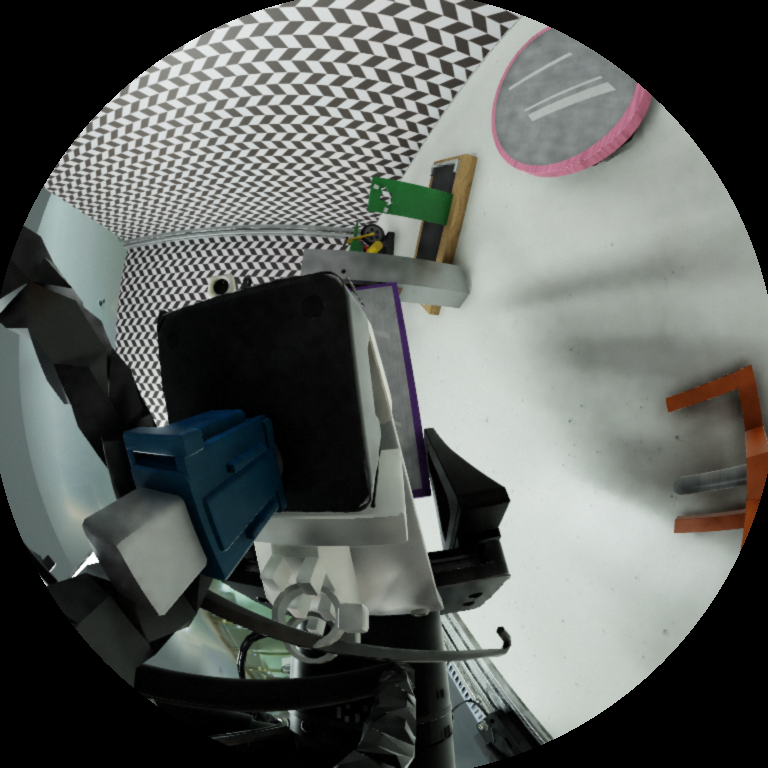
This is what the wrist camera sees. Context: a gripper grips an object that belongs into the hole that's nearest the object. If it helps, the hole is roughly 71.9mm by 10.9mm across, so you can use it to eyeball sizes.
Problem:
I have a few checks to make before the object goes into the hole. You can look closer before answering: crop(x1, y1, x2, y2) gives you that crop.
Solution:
crop(320, 230, 470, 380)
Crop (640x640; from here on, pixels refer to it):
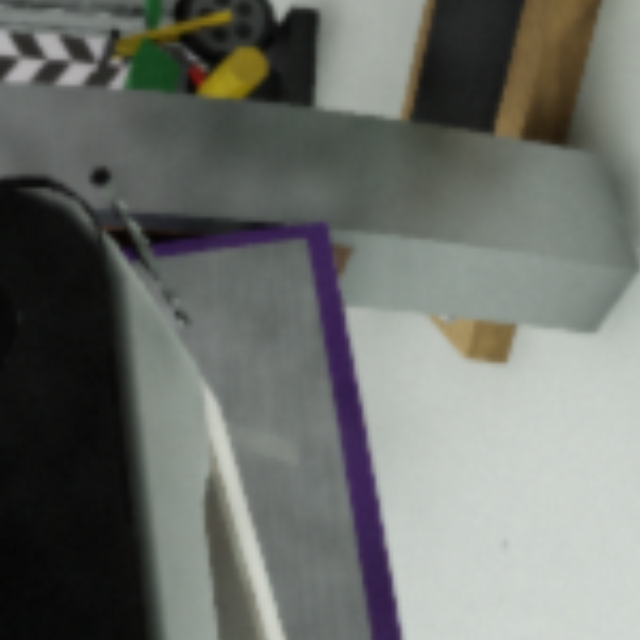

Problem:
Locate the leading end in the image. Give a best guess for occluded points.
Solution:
[166, 257]

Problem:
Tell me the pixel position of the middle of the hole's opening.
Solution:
[166, 249]

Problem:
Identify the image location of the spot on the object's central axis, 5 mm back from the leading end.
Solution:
[167, 272]

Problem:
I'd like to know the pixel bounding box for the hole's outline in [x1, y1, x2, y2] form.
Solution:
[0, 224, 330, 278]

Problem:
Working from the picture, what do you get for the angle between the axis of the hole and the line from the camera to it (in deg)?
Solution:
46.8°

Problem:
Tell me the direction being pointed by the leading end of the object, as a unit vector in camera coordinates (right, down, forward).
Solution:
[-0.09, -0.87, 0.48]

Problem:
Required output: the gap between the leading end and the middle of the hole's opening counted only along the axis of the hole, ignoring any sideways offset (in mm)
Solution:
4.2 mm

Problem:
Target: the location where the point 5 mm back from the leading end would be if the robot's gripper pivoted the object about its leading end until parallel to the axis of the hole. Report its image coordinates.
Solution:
[167, 273]

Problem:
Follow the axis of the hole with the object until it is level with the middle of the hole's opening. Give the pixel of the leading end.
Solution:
[166, 242]

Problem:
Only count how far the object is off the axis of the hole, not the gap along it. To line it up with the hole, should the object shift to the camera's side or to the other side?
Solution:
the other side

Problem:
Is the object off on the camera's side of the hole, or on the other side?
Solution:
the camera's side

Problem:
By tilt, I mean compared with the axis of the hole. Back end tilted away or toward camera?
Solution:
toward

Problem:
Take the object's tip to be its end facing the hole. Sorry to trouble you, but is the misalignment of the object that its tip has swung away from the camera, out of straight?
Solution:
Yes

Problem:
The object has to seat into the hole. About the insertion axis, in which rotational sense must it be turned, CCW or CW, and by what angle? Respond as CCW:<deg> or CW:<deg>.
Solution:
CW:17.7

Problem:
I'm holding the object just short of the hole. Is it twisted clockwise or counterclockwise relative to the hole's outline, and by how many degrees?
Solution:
Counterclockwise, 17.7 degrees.

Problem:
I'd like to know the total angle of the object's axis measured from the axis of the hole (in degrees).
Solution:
5.8°
